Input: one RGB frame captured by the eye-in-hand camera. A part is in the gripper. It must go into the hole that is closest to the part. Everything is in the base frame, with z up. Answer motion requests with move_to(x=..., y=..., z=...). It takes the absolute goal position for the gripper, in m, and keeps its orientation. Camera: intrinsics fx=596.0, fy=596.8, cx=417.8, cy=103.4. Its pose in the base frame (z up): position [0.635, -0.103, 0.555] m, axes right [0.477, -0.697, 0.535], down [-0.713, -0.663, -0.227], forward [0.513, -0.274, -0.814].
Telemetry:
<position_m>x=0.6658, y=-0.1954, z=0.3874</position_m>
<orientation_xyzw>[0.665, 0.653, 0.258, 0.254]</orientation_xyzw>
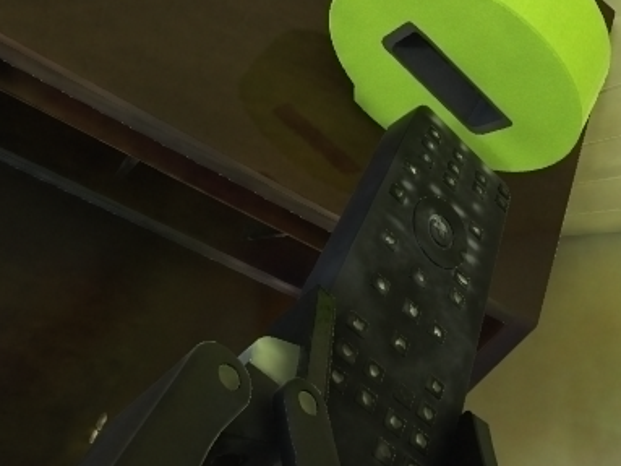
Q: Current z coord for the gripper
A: 0.3874 m
